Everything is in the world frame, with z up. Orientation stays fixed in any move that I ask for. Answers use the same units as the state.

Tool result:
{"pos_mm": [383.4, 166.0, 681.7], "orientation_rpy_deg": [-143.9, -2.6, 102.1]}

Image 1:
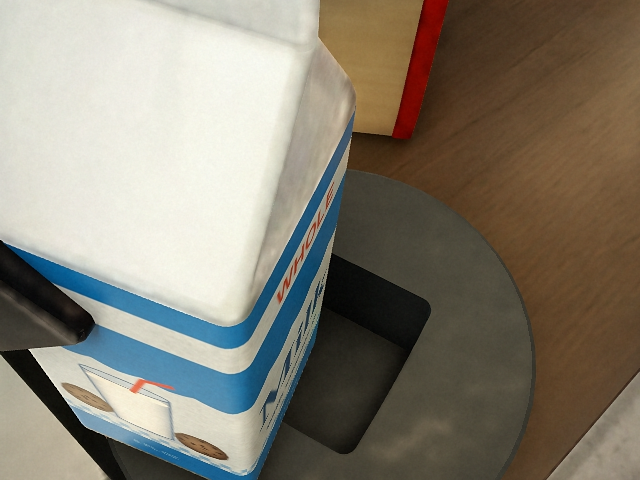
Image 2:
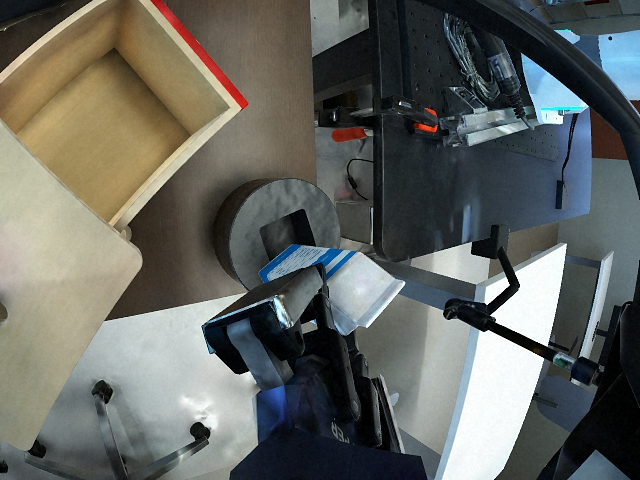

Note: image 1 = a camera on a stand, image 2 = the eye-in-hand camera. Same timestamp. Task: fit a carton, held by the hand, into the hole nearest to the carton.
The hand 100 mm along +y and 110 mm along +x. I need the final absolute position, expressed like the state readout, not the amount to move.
[493.4, 266.0, 681.7]
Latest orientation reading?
[-143.9, -2.6, 102.1]
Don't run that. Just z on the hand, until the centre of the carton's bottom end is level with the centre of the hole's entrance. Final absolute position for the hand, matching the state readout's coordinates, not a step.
[383.4, 166.0, 677.5]
